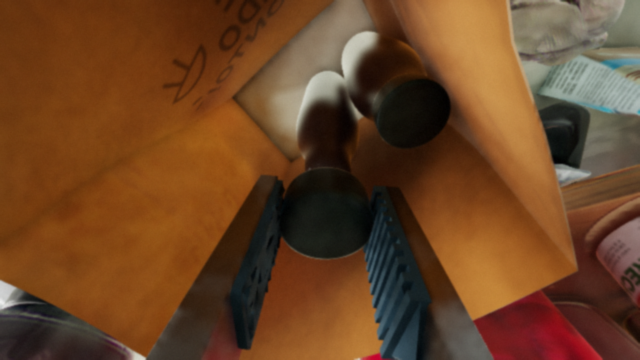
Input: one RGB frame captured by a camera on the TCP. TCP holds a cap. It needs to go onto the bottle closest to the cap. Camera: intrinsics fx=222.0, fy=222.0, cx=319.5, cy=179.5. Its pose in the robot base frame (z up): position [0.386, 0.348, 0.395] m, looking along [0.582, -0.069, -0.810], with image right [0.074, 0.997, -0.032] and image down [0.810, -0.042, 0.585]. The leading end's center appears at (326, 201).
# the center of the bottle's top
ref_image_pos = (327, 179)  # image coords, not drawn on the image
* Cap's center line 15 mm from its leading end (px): (326, 231)
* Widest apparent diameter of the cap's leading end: 83 px
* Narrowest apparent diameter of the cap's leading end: 64 px
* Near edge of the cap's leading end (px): (326, 166)
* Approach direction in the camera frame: [0.03, -0.59, 0.81]
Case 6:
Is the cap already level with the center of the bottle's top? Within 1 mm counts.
No
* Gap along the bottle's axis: 34 mm
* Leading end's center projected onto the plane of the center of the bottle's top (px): (326, 157)
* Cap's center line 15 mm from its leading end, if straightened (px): (325, 231)
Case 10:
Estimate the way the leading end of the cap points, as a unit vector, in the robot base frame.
[0.02, -0.02, -1.00]
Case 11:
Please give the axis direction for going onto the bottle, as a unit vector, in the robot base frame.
[0.00, 0.00, -1.00]
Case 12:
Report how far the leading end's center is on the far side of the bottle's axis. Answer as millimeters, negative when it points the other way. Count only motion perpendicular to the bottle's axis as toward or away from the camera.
-14
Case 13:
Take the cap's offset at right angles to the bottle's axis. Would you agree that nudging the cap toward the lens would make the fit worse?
Yes
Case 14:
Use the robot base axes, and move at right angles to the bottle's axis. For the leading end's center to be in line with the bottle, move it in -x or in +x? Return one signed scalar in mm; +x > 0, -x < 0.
+14
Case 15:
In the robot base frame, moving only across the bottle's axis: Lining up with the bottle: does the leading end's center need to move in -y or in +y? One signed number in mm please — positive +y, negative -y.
0
